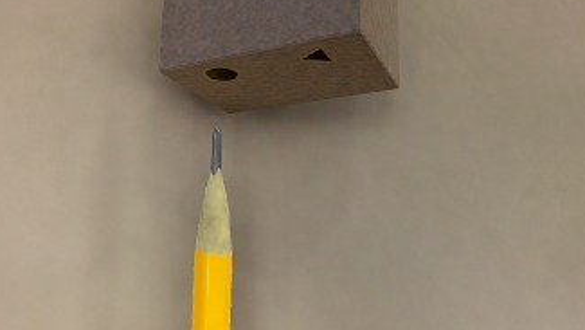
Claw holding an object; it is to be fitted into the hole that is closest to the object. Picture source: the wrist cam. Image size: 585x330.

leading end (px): [217, 128]
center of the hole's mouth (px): [221, 74]
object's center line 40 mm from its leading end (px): [211, 325]
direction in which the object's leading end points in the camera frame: [0.02, -0.98, 0.18]
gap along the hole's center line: 15.1 mm
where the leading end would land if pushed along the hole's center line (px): [220, 60]
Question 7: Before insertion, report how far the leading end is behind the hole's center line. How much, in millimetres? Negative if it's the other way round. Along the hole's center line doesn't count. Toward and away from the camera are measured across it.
-7.7
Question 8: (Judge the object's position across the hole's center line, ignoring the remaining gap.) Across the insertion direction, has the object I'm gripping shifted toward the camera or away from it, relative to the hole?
It has shifted toward the camera.
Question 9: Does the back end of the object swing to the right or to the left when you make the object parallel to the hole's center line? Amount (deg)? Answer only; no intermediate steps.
left, 0.7°
